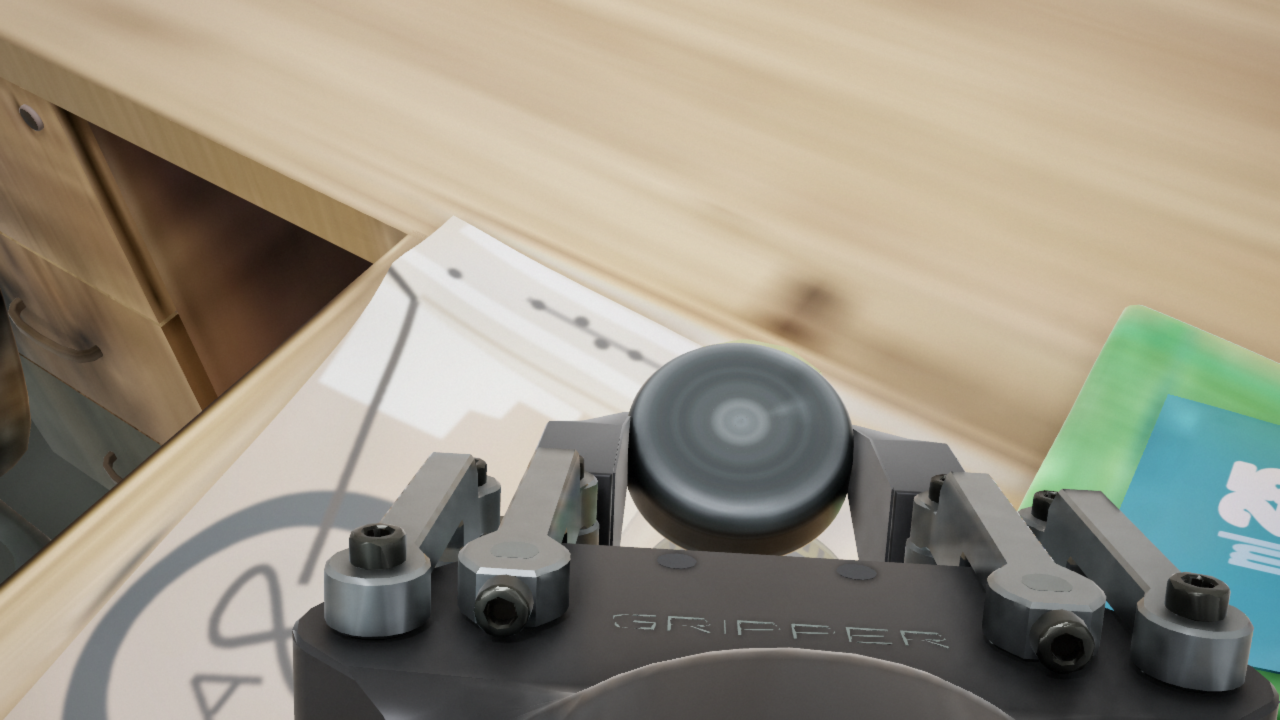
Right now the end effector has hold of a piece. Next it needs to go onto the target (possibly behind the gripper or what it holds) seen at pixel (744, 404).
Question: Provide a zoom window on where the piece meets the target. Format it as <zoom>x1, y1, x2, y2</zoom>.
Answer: <zoom>260, 90, 890, 720</zoom>
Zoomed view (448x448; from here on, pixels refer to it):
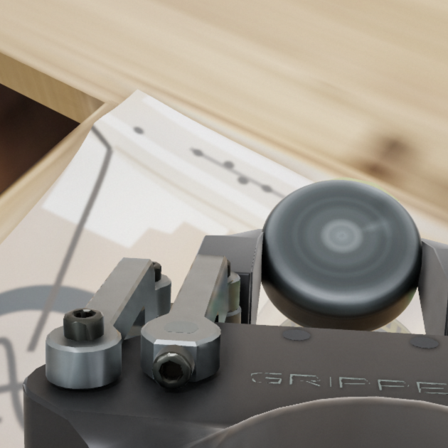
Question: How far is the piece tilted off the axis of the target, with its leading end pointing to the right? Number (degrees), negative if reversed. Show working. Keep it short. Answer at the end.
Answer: Leading end at (338, 266)
10 mm back along its center line: (341, 243)
If it were straight, that would be at (338, 242)
The difference has a component of 2.2 px to the right
At about 4.06 px/mm, that's 2.2 / 4.06 = 0.5 mm
Its upper end leans asin(0.5 / 10) = 3° that way, so its leading end points to the left
So: -3
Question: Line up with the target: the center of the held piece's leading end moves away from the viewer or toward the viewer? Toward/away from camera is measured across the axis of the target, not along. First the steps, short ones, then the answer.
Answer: Leading end at (338, 266), target at (344, 223)
Gap along the axis ≈ 8.9 mm
Pushed straight on, it lands at (338, 287)
Its miss has a component of 63.6 px toward the viewer
Scale that way ≈ 2.92 px/mm
Offset = 63.6 / 2.92 = 21.8 mm
So: away
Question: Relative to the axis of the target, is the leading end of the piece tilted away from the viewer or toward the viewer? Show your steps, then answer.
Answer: Leading end at (338, 266)
10 mm back along its center line: (341, 243)
If it were straight, that would be at (338, 242)
The difference has a component of 1.6 px toward the viewer
At about 3.17 px/mm, that's 1.6 / 3.17 = 0.5 mm
Its upper end leans asin(0.5 / 10) = 3° that way, so its leading end points away from the viewer
So: away
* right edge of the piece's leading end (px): (419, 270)
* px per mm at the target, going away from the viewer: 2.8
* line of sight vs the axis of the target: 40°
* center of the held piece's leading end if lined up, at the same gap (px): (345, 202)
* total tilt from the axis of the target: 4°
